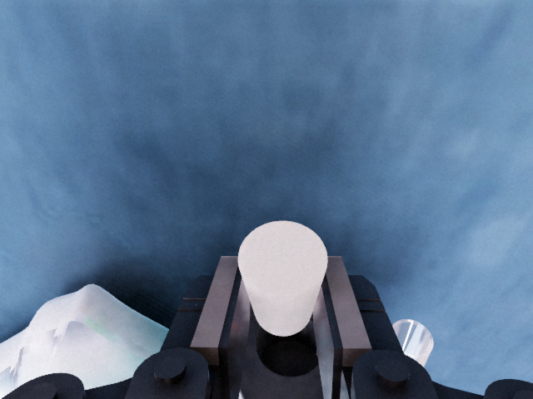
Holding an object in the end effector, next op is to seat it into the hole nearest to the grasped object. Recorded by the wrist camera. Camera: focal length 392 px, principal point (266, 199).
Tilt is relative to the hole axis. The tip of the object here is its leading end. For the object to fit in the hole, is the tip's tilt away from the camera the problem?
Yes
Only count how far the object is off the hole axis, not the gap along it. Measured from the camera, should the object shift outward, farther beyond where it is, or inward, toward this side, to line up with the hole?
Outward
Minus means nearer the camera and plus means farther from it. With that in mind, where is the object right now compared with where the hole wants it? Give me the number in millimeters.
-1.7 mm
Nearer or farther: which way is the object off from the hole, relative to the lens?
Nearer
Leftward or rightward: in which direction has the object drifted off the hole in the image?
Leftward
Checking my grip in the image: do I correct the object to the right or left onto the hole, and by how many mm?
Right, 2.1 mm
